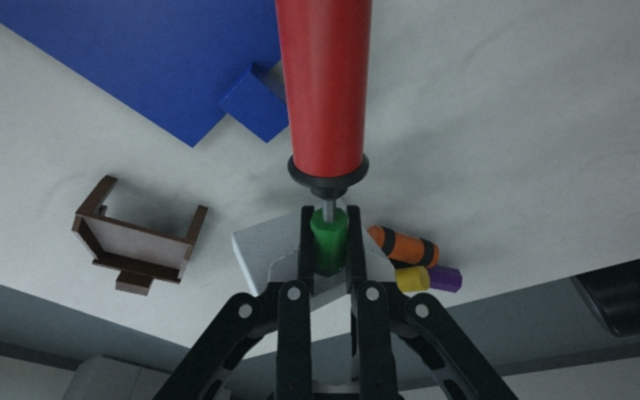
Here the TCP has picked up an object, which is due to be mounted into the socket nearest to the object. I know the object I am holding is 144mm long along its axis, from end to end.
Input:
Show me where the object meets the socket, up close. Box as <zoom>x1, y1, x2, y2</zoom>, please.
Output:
<zoom>250, 130, 460, 340</zoom>
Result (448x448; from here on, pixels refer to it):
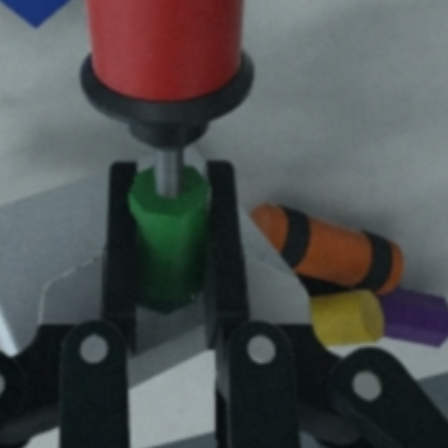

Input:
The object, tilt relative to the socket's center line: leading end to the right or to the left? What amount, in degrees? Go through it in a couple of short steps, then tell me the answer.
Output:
Leading end at [172, 273]
50 mm back along its center line: [167, 102]
If it were straight, that would be at [212, 121]
The difference has a component of 48.6 px to the left
At about 5.47 px/mm, that's 48.6 / 5.47 = 8.9 mm
Its back end leans asin(8.9 / 50) = 10° that way, so its leading end points to the right
Answer: right, 10°

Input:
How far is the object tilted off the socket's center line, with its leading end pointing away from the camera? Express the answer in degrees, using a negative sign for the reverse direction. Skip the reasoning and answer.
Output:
-4

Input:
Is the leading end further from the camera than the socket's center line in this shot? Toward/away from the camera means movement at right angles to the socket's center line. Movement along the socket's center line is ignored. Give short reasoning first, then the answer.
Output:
Leading end at [172, 273], socket at [160, 275]
Gap along the axis ≈ 16.4 mm
Pushed straight in, it lands at [162, 308]
Its miss has a component of 31.6 px nearer to the camera
Scale that way ≈ 3.31 px/mm
Offset = 31.6 / 3.31 = 9.5 mm
Answer: no

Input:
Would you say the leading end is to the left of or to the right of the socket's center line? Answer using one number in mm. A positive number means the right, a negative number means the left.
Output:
+2.9

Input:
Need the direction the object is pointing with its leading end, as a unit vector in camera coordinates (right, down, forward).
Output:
[0.04, 0.76, 0.64]

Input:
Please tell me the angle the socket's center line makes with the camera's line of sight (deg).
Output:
34°

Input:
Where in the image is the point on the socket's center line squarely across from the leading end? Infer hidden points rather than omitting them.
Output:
[168, 239]
